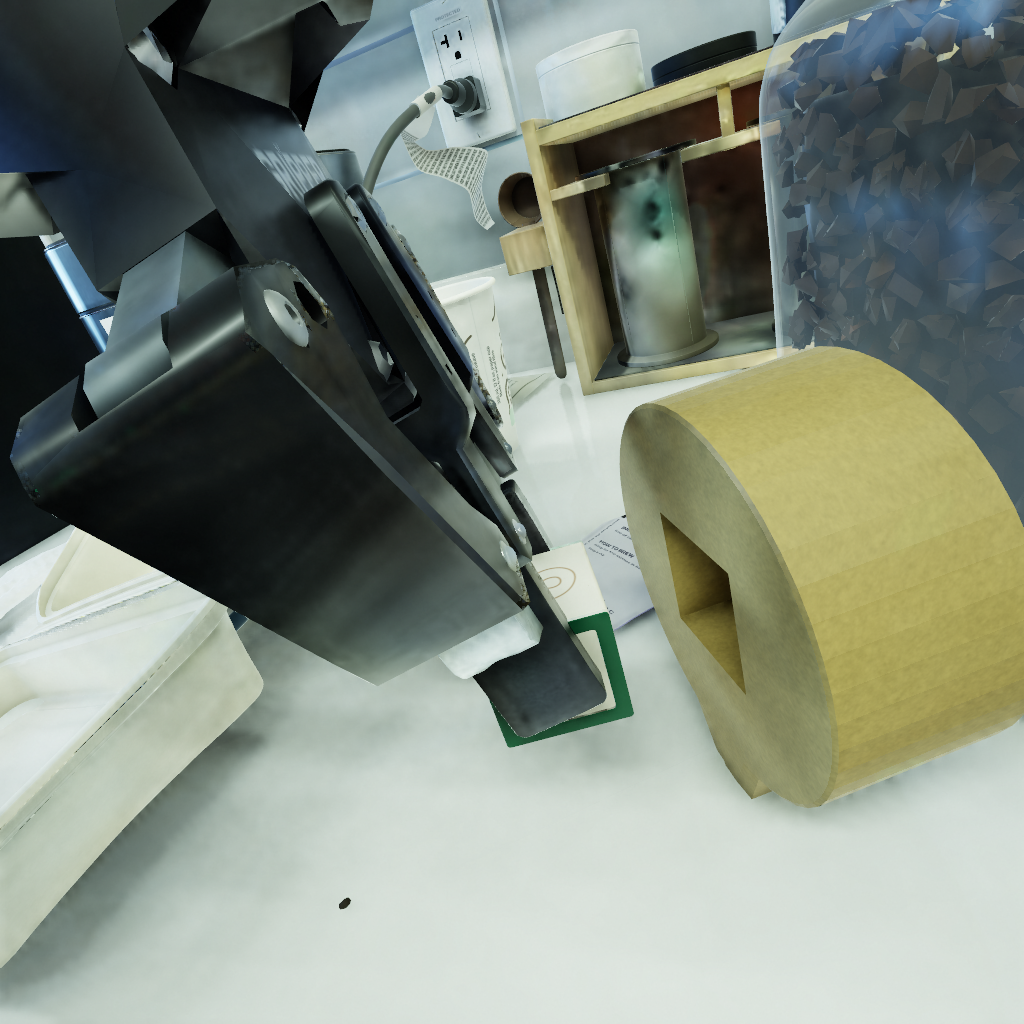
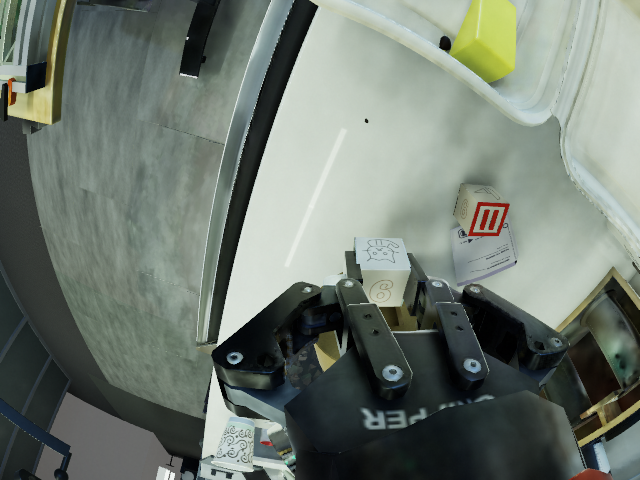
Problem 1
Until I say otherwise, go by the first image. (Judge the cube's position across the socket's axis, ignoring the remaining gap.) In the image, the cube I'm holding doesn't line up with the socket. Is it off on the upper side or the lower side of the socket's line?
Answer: upper
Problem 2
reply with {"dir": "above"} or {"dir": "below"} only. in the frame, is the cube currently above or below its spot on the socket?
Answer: {"dir": "above"}
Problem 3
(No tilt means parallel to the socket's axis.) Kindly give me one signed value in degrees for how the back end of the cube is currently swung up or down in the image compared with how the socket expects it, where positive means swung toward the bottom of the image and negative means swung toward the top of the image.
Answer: -5.0°
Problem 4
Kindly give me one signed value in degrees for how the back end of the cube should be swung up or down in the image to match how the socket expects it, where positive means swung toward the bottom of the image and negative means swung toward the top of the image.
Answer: +5.0°
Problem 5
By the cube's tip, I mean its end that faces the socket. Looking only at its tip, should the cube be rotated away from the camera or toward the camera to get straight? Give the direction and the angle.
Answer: Away from the camera, 6.5°
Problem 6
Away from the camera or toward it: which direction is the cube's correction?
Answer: Away from the camera.
